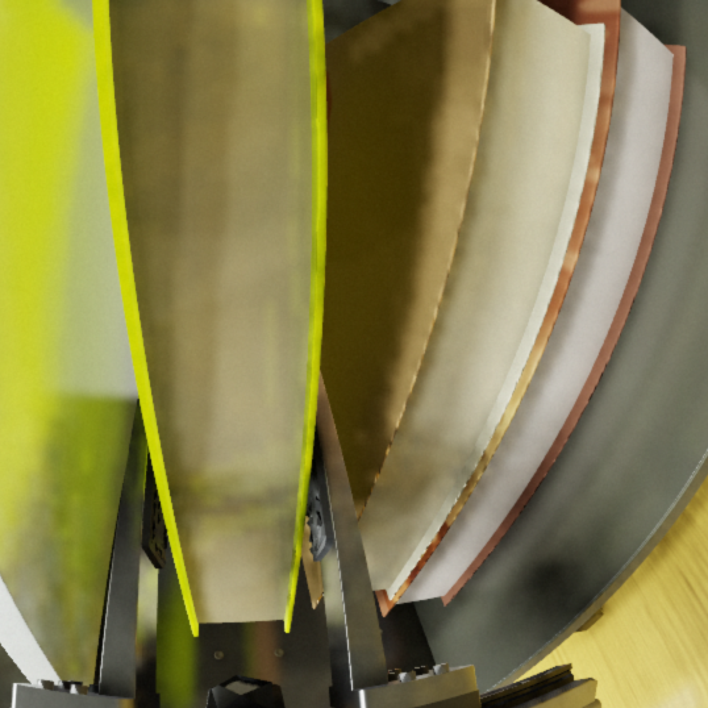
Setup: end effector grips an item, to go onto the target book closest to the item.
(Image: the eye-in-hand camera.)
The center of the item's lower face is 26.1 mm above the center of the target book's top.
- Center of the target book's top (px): (328, 286)
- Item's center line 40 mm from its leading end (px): (176, 284)
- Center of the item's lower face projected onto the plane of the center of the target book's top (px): (337, 285)
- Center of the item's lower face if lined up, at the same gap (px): (270, 281)
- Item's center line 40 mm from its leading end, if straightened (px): (176, 272)
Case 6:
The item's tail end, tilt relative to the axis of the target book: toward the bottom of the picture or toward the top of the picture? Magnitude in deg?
Down, 7°
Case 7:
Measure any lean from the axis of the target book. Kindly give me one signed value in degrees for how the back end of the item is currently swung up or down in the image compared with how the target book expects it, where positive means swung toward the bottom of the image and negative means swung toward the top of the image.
+7°
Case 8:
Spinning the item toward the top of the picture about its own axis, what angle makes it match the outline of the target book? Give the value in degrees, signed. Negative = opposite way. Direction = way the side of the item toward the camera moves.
-1
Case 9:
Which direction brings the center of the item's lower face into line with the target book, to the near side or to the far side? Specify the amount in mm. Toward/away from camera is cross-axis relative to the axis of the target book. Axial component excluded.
Far side, 12.1 mm
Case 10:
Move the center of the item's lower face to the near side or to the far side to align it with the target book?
Far side
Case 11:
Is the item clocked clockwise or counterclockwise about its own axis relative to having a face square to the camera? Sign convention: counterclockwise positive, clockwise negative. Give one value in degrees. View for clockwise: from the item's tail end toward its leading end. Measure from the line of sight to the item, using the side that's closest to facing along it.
-18
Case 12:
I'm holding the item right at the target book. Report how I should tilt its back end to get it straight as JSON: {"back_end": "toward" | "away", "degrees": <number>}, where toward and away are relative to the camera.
{"back_end": "toward", "degrees": 5}
